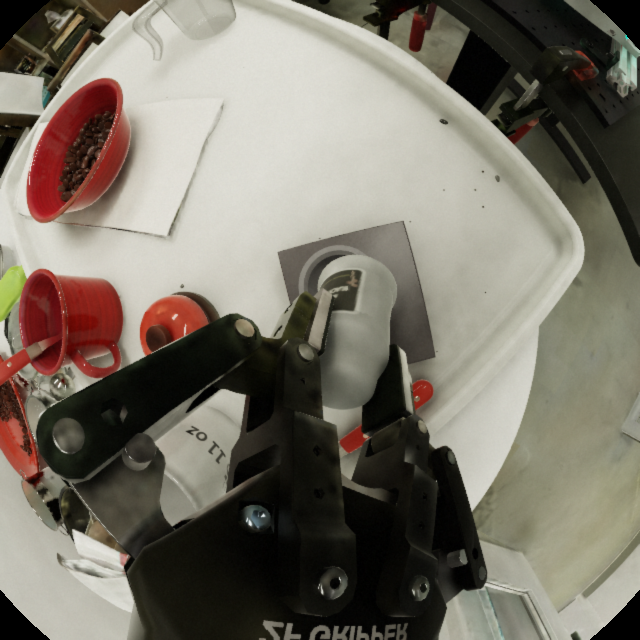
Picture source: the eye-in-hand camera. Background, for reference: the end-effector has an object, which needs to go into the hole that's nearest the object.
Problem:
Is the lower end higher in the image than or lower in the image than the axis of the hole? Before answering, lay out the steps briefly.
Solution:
Lower end at (357, 289), hole at (339, 285)
Gap along the axis ≈ 20.6 mm
Pushed straight in, it lands at (356, 290)
Its miss has a component of 4.3 px toward the bottom of the picture
Scale that way ≈ 1.59 px/mm
Offset = 4.3 / 1.59 = 2.7 mm
Answer: Lower
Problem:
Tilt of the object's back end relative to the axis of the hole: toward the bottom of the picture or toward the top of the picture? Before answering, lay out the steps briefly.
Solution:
Lower end at (357, 289)
50 mm back along its center line: (344, 354)
If it were straight, that would be at (362, 286)
The difference has a component of 70.3 px toward the bottom of the picture
At about 2.48 px/mm, that's 70.3 / 2.48 = 28.3 mm
Its back end leans asin(28.3 / 50) = 34° that way, so its lower end points toward the top of the picture
Answer: Down
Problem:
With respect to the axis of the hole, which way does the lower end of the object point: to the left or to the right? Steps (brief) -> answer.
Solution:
Lower end at (357, 289)
50 mm back along its center line: (344, 354)
If it were straight, that would be at (362, 286)
The difference has a component of 16.8 px to the left
At about 2.49 px/mm, that's 16.8 / 2.49 = 6.7 mm
Its back end leans asin(6.7 / 50) = 8° that way, so its lower end points to the right
Answer: Right
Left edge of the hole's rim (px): (303, 285)
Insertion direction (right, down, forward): [0.09, -0.08, 0.99]
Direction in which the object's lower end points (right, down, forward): [0.21, -0.63, 0.75]
